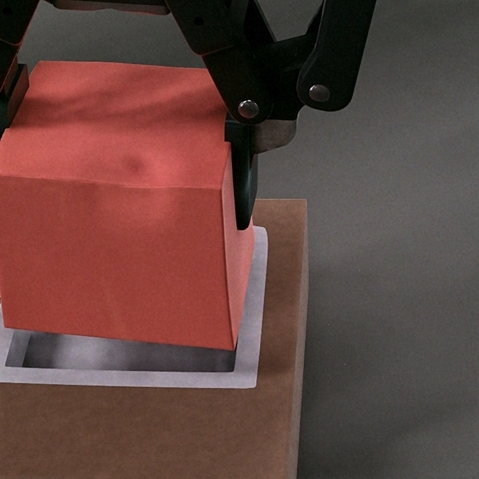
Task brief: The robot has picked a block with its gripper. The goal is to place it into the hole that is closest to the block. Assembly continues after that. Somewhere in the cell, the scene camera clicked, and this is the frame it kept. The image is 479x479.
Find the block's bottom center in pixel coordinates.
[137, 277]

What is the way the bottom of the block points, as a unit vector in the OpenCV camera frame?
[-0.01, 0.81, 0.58]

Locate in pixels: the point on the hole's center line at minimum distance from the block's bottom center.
[128, 269]

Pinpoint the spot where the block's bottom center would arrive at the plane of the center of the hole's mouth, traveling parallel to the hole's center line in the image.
[140, 307]

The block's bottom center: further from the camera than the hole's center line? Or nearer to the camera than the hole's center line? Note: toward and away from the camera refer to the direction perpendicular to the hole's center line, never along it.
nearer

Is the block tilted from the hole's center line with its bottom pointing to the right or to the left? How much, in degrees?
left, 4 deg

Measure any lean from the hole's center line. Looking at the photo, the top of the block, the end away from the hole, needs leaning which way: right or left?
left

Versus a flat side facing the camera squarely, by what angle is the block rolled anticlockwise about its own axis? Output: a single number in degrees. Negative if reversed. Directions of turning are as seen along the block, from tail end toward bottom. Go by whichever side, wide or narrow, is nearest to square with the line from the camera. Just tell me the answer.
-11

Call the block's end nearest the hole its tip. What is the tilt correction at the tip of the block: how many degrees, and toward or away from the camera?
3° away from the camera

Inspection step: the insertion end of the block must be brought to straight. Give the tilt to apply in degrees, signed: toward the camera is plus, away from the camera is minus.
-3°

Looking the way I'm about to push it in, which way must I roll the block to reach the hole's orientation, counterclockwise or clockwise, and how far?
Counterclockwise, 3°.

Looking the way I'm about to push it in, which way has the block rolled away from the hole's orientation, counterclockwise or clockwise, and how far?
Clockwise, 3°.
